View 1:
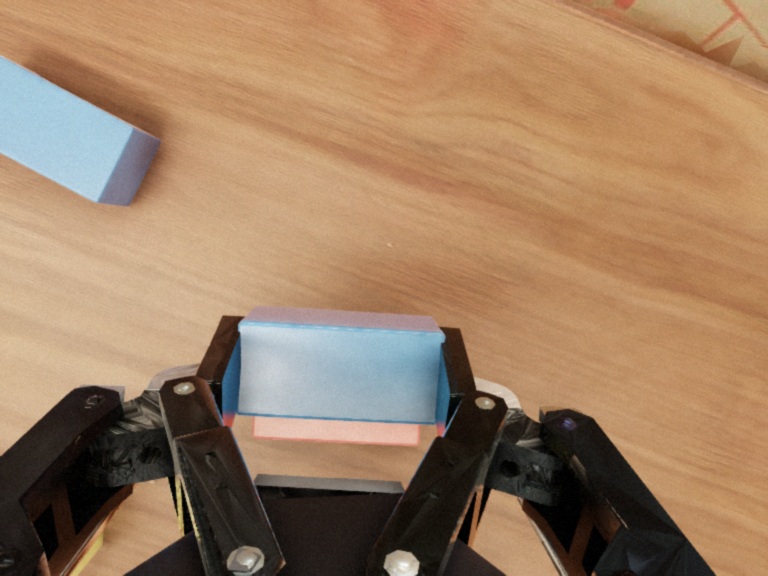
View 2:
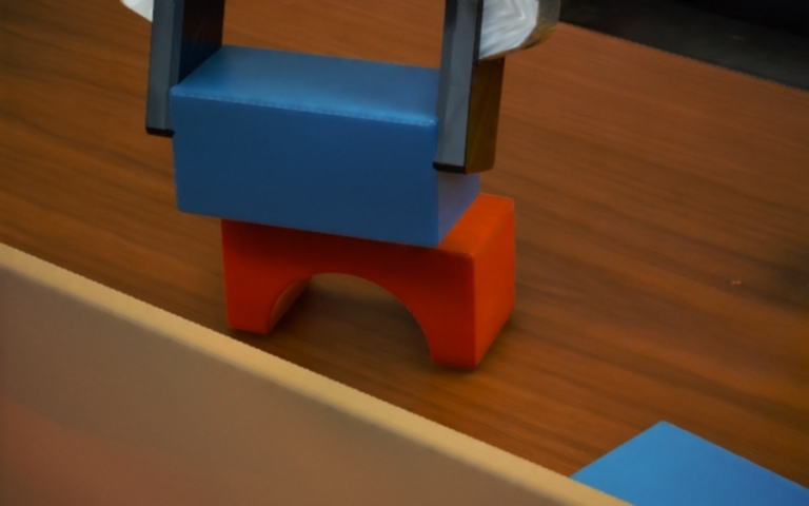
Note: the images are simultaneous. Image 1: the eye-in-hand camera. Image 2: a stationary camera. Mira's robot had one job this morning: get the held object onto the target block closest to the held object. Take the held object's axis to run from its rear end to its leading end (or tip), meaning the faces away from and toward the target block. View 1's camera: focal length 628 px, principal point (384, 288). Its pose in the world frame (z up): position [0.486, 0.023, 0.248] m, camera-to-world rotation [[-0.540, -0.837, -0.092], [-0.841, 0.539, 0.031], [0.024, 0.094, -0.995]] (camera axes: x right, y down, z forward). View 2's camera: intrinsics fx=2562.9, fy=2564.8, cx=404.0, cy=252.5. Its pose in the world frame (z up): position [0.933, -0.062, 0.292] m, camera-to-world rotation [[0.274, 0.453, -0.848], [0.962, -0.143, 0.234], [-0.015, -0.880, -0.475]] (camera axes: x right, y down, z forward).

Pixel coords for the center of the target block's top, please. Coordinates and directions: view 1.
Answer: (337, 403)
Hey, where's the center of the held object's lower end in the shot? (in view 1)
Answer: (342, 351)
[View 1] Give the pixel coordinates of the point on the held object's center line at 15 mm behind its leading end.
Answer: (341, 362)
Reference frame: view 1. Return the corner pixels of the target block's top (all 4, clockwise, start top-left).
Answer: (253, 359), (423, 366), (419, 446), (251, 440)
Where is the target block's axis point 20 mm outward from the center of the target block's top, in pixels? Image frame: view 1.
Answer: (334, 420)
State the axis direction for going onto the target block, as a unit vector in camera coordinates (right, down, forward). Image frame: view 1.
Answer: [-0.02, -0.09, 1.00]
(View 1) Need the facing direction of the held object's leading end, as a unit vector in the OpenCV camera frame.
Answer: [-0.05, -0.12, 0.99]
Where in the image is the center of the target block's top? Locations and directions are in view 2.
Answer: (368, 205)
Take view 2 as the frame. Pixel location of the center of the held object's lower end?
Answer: (328, 204)
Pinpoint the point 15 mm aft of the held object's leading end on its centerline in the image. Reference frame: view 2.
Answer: (325, 140)
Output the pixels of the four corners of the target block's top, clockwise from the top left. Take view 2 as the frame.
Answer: (269, 159), (516, 196), (475, 255), (219, 215)
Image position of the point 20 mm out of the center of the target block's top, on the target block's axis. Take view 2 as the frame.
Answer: (366, 124)
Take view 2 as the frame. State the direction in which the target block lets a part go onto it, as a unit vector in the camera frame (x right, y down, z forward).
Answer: [0.01, 0.88, 0.47]
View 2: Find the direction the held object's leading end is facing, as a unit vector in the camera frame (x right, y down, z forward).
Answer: [0.03, 0.90, 0.44]
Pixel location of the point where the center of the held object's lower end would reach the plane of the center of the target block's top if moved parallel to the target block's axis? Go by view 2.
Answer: (329, 246)
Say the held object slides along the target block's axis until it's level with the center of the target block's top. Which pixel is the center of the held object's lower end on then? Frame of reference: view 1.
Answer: (343, 345)
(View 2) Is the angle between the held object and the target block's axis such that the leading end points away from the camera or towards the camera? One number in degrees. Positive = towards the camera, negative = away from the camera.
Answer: 2
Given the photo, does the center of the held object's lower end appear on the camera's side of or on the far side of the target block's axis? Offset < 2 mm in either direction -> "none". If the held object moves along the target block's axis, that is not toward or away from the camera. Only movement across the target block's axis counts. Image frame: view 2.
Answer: Camera's side
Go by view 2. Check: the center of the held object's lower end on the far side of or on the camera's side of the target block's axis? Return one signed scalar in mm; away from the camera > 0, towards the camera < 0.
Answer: -19
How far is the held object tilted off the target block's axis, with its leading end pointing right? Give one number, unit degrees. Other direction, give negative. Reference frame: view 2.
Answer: 1
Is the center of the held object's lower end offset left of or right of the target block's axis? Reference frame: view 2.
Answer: Left
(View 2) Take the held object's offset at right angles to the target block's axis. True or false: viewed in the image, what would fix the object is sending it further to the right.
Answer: True
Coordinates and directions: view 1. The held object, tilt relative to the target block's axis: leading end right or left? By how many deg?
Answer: 1° left
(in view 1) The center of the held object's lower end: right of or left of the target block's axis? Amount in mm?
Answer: 2 mm right
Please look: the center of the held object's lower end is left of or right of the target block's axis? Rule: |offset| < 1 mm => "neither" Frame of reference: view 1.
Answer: Right
